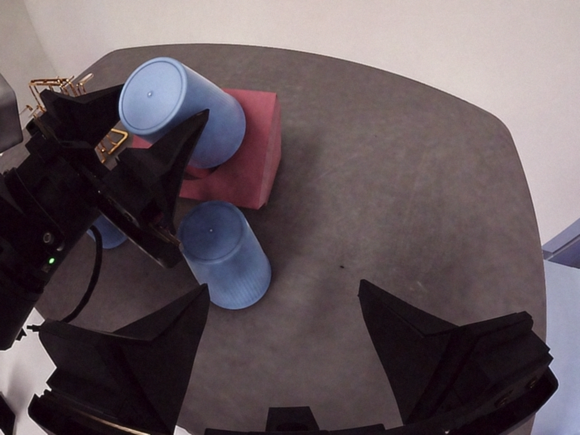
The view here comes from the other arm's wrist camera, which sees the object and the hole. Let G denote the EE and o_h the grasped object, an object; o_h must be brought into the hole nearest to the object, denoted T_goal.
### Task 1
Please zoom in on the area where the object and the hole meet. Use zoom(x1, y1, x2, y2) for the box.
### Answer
zoom(90, 30, 300, 240)
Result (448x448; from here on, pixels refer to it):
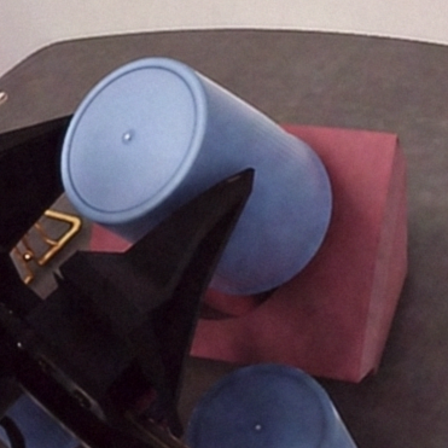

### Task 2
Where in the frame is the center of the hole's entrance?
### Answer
(216, 236)

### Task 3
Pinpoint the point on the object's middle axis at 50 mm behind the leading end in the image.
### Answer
(204, 182)

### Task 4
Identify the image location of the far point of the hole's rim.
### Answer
(149, 218)

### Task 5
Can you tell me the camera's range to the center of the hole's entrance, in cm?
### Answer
28.7 cm

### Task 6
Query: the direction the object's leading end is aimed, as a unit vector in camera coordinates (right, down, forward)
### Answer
[0.06, -0.10, 0.99]

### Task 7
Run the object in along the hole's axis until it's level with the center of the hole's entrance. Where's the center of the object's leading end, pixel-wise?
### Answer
(253, 211)

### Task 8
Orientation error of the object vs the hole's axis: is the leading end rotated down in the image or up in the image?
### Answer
down

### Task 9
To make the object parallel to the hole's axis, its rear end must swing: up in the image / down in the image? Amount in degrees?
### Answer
down, 5°

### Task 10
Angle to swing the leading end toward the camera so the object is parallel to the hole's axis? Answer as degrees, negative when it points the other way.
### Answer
-3

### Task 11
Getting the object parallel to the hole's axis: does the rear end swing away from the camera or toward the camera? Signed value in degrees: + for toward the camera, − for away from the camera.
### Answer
3

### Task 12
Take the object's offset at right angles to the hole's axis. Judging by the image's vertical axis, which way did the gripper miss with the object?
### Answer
Up

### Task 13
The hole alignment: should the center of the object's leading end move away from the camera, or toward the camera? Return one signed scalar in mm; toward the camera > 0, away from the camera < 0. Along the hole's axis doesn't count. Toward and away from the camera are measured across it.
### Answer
-15.8
